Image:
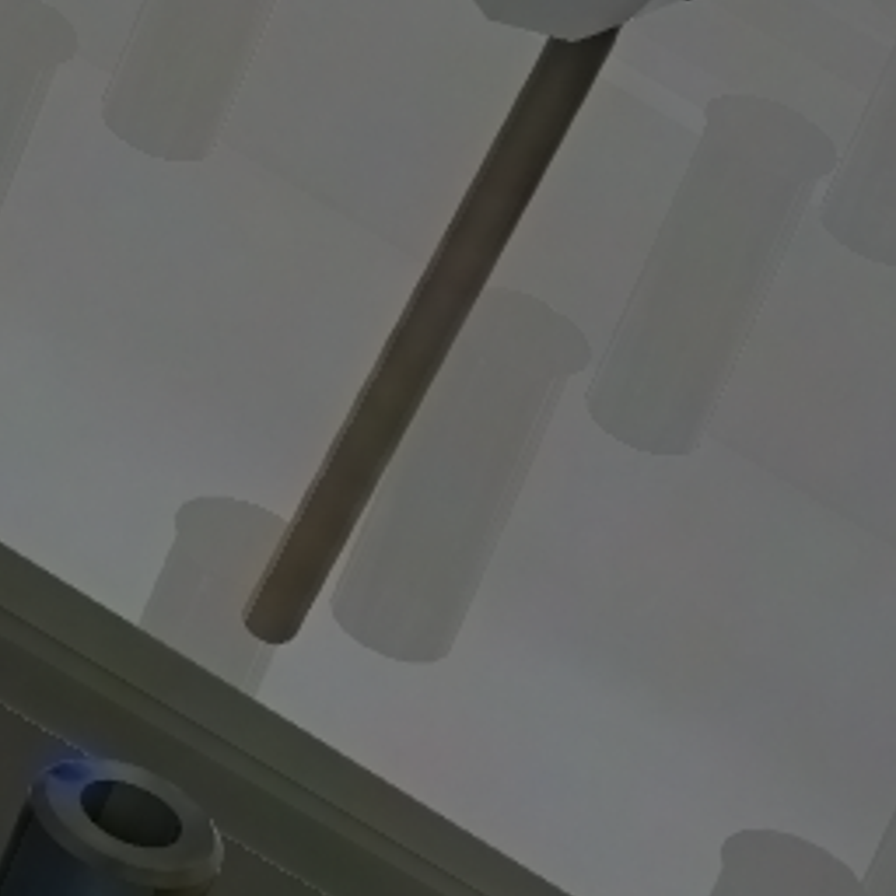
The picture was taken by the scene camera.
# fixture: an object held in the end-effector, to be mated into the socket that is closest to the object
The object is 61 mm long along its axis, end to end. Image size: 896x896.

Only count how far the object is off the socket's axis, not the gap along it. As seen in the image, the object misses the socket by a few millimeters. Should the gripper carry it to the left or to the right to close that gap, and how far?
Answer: To the left, 1.7 mm

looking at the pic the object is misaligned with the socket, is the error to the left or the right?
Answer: to the right

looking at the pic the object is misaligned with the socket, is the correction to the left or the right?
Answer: to the left

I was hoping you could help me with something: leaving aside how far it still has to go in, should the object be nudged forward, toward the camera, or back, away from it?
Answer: forward

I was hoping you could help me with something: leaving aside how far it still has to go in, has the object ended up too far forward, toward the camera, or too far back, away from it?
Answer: back

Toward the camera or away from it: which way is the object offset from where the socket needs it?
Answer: Away

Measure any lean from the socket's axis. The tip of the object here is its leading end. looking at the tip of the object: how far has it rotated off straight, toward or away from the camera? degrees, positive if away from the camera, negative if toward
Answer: +2°

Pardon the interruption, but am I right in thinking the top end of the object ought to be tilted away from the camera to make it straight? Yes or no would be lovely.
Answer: Yes

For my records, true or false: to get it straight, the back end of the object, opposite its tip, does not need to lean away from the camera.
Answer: False

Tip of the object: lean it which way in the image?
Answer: Right

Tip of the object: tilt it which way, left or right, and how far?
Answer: 4° to the right

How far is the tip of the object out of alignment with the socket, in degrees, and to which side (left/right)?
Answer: 4 degrees, left
